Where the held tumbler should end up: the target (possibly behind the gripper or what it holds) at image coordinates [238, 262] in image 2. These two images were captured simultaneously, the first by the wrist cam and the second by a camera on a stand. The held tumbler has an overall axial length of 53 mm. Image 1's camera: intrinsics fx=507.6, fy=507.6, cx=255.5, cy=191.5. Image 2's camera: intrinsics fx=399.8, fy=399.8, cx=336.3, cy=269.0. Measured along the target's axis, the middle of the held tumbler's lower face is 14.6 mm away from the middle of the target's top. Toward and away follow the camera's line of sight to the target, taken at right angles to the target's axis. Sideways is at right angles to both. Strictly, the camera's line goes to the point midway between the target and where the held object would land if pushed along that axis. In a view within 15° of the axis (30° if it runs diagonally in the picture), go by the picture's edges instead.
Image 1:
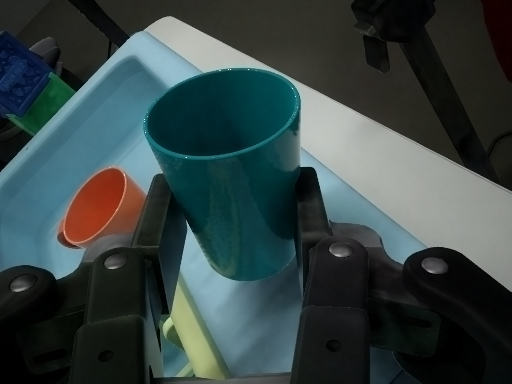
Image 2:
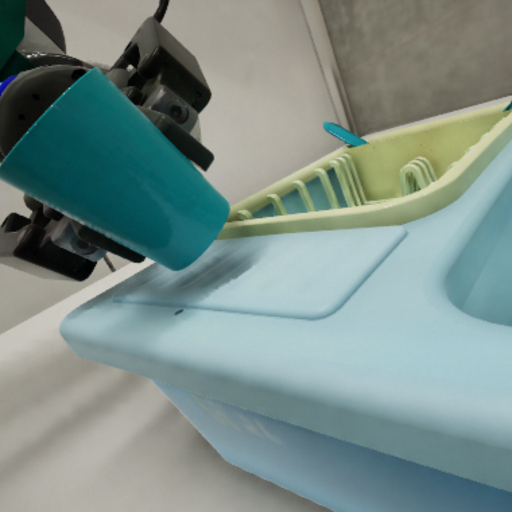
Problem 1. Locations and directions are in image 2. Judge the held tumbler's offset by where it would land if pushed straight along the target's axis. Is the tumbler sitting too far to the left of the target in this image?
Yes
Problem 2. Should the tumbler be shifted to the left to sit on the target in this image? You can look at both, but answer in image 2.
No
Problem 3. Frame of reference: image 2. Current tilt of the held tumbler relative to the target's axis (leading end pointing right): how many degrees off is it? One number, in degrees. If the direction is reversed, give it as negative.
26
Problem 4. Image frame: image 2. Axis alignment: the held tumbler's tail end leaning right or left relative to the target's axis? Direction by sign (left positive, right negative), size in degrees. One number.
26
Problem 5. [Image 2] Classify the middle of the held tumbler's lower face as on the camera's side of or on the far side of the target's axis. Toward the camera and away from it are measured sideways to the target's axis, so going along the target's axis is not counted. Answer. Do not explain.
camera's side
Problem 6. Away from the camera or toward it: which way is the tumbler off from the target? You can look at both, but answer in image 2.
toward
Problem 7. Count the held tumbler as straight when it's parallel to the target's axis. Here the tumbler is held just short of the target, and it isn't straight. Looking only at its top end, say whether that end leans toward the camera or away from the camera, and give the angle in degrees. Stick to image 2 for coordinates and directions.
Toward the camera, 8°
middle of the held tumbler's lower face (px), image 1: (251, 244)
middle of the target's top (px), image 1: (257, 273)
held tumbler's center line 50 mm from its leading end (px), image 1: (223, 117)
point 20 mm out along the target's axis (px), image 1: (222, 246)
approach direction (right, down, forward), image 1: [0.57, 0.54, 0.62]
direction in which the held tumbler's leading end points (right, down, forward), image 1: [0.14, 0.73, 0.67]
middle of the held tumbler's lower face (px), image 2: (201, 236)
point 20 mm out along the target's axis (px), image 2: (215, 212)
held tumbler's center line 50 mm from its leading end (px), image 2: (58, 129)
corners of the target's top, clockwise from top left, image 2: (104, 296), (200, 240), (413, 218), (322, 309)
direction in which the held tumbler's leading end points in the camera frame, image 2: [0.62, 0.56, 0.55]
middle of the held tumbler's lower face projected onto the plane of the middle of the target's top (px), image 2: (218, 272)
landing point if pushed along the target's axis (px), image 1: (276, 264)
